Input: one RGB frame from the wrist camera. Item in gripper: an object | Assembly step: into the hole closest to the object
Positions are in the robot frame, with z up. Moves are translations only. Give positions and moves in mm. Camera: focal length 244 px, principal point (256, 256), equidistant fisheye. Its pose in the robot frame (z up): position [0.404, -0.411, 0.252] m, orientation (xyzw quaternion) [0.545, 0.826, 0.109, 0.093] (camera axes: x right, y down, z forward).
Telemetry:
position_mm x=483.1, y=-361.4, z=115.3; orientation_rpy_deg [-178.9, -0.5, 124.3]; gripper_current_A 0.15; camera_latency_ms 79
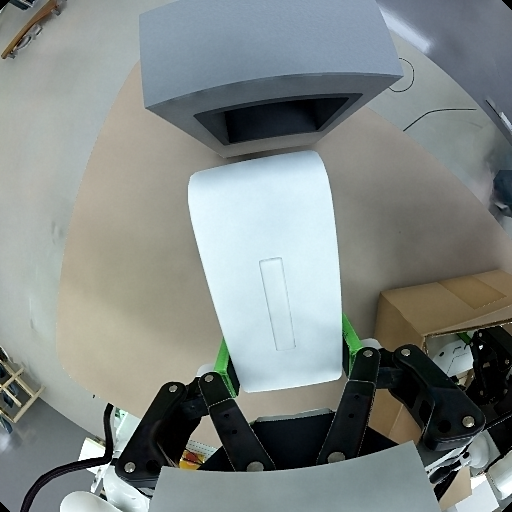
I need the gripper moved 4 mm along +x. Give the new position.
x=487.1, y=-361.4, z=115.3
